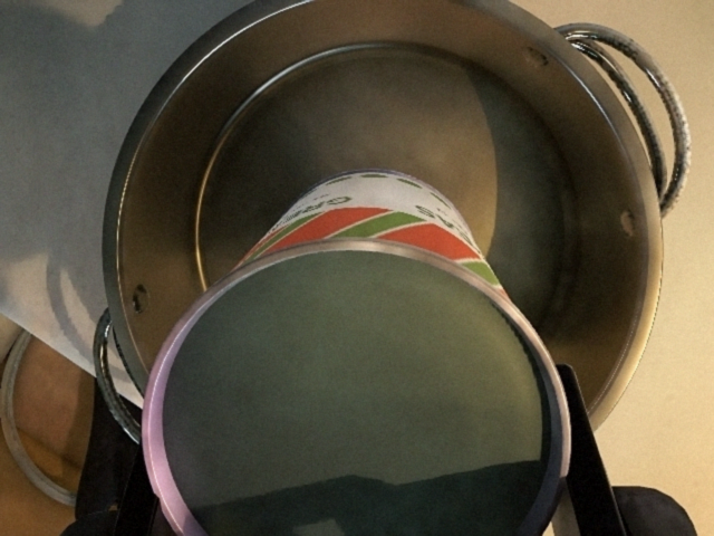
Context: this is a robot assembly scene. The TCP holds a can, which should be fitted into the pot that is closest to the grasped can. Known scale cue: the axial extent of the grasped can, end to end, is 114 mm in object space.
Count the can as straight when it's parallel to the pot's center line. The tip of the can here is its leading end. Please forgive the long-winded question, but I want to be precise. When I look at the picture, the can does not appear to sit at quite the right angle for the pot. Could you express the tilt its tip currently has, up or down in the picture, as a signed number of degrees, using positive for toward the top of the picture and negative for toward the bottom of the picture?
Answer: +6°
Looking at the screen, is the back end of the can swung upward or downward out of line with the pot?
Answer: downward
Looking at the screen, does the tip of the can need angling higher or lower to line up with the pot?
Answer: Lower
